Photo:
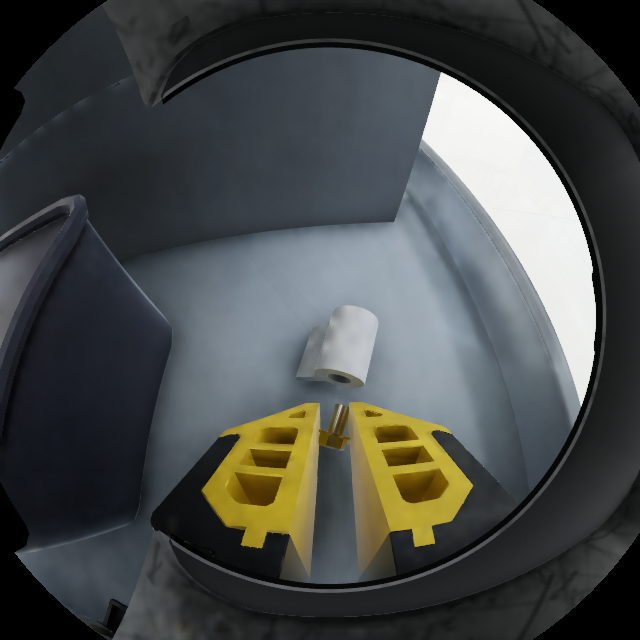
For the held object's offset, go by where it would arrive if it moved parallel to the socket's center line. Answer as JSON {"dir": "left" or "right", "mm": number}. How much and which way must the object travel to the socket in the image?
{"dir": "left", "mm": 4.2}
